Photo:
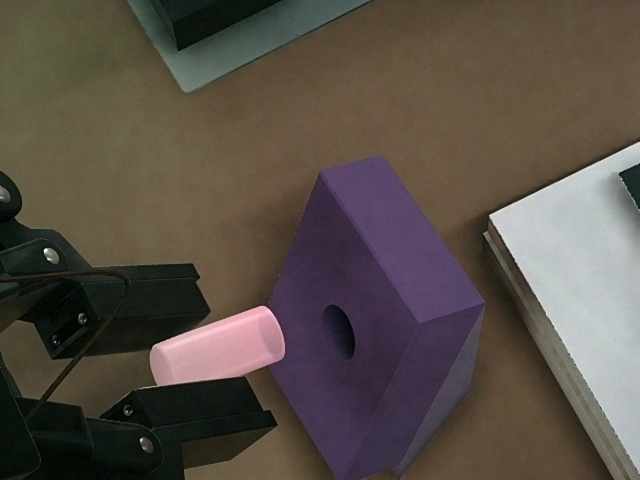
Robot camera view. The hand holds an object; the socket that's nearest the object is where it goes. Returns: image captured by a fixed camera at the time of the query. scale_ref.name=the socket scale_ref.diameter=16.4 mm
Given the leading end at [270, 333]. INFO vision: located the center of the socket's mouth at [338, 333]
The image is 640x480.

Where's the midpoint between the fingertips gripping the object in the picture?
[205, 361]
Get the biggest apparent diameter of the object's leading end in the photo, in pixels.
57 px
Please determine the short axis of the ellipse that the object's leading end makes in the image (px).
22 px
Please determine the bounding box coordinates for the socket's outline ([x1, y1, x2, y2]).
[322, 304, 355, 361]
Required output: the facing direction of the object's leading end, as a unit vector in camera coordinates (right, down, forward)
[0.85, -0.30, 0.43]
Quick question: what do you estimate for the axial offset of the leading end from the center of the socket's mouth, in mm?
25 mm
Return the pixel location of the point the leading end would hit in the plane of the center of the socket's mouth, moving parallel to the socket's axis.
[346, 310]
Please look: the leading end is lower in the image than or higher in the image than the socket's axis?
Higher
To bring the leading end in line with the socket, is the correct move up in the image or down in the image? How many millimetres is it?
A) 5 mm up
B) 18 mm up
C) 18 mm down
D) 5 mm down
D
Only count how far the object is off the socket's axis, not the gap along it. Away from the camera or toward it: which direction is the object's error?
Toward the camera.
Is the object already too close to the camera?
Yes
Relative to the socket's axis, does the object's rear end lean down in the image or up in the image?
Down
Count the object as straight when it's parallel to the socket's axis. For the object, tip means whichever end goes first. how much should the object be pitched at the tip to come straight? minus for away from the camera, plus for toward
-4°
